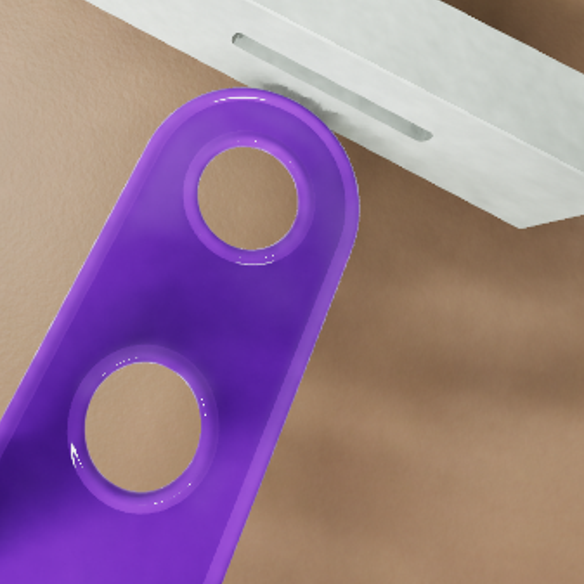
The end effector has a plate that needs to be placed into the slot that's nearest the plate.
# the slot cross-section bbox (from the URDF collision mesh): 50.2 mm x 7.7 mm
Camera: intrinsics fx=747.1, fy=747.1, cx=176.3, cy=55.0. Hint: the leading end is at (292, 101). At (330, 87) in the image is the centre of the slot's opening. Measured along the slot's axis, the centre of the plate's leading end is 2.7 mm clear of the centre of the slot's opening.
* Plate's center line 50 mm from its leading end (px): (202, 295)
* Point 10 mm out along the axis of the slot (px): (313, 125)
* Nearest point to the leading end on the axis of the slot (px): (325, 97)
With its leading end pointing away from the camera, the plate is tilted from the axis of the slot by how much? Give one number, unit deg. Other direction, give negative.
0.6
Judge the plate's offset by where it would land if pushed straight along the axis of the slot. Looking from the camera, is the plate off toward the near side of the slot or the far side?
Far side
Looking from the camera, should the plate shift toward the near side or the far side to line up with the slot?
Near side
